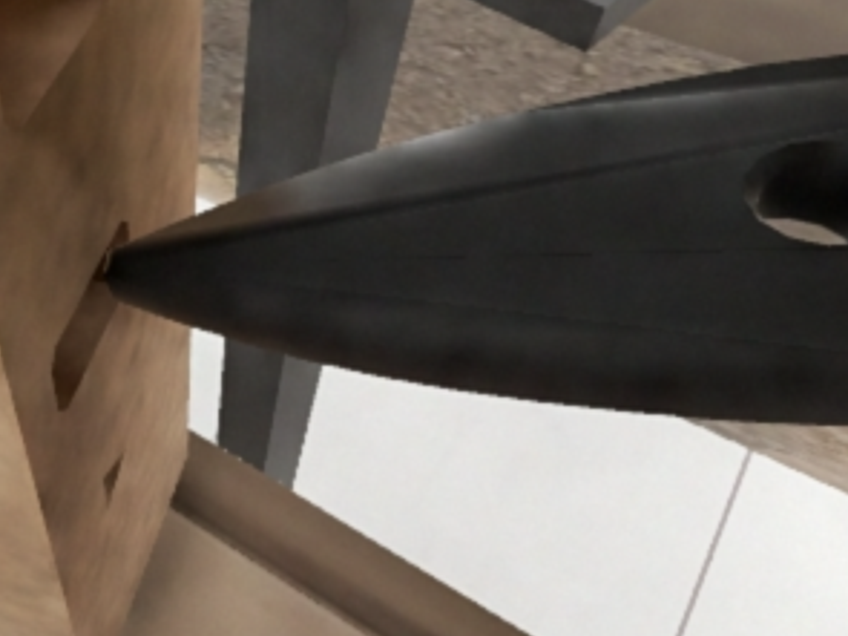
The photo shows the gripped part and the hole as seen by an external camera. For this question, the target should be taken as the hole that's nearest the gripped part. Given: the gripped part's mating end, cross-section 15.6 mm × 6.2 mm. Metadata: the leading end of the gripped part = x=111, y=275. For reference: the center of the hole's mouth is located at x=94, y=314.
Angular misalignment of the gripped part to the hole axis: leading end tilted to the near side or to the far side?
Far side
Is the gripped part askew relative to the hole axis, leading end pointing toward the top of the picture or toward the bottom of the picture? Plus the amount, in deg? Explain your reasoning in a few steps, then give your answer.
Leading end at x=111, y=275
30 mm back along its center line: x=471, y=252
If it were straight, that would be at x=455, y=359
The difference has a component of 107.0 px toward the top of the picture
At about 12.65 px/mm, that's 107.0 / 12.65 = 8.5 mm
Its tail end leans asin(8.5 / 30) = 16° that way, so its leading end points toward the bottom of the picture
=> Down, 16 degrees
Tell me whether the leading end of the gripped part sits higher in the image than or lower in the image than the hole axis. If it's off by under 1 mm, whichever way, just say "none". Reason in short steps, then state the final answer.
Leading end at x=111, y=275, hole at x=94, y=314
Gap along the axis ≈ 1.5 mm
Pushed straight in, it lands at x=95, y=271
Its miss has a component of 41.8 px toward the top of the picture
Scale that way ≈ 10.98 px/mm
Offset = 41.8 / 10.98 = 3.8 mm
=> Higher
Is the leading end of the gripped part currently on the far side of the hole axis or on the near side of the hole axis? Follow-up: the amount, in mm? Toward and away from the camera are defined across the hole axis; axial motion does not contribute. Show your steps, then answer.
Leading end at x=111, y=275, hole at x=94, y=314
Gap along the axis ≈ 1.5 mm
Pushed straight in, it lands at x=95, y=271
Its miss has a component of 8.6 px to the near side
Scale that way ≈ 3.2 px/mm
Offset = 8.6 / 3.2 = 2.7 mm
=> Near side, 2.7 mm
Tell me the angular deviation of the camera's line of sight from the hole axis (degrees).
73 degrees
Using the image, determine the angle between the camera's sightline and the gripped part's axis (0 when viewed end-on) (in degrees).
72 degrees
